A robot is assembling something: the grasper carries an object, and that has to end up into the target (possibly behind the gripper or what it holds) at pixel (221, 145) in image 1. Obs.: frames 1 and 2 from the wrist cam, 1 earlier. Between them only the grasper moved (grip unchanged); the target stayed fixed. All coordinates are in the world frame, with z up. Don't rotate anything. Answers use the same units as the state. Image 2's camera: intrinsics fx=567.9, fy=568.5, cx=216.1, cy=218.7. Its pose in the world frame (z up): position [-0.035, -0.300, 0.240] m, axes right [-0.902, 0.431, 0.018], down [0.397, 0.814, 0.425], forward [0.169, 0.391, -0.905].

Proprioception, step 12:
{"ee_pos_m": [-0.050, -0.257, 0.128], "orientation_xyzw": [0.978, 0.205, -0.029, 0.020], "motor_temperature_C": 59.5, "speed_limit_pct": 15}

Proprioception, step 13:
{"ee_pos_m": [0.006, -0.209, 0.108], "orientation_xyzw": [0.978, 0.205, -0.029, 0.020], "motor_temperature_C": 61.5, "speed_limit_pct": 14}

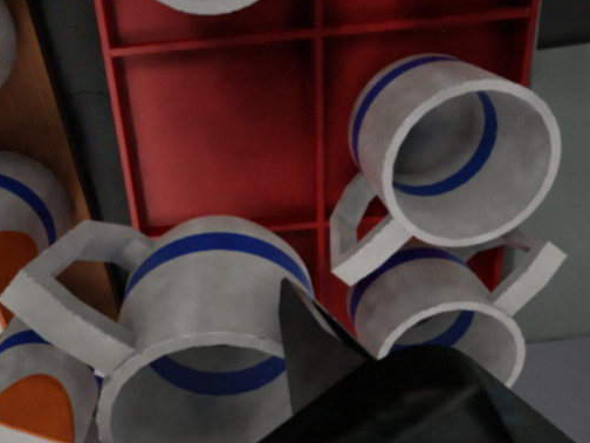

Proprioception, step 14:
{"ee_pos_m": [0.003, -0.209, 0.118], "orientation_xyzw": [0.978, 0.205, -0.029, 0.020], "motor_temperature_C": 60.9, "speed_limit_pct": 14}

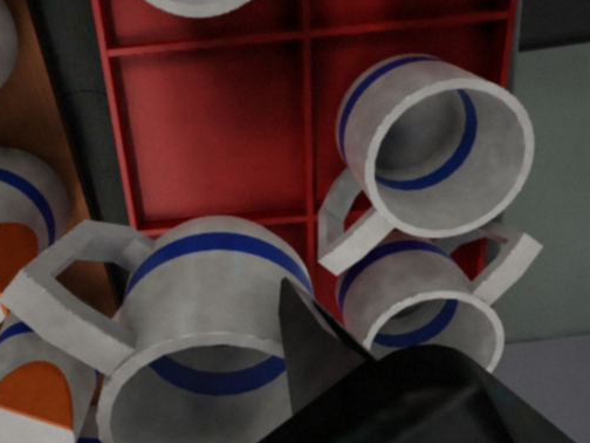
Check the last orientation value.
[0.978, 0.205, -0.029, 0.020]
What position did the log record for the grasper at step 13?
[0.006, -0.209, 0.108]
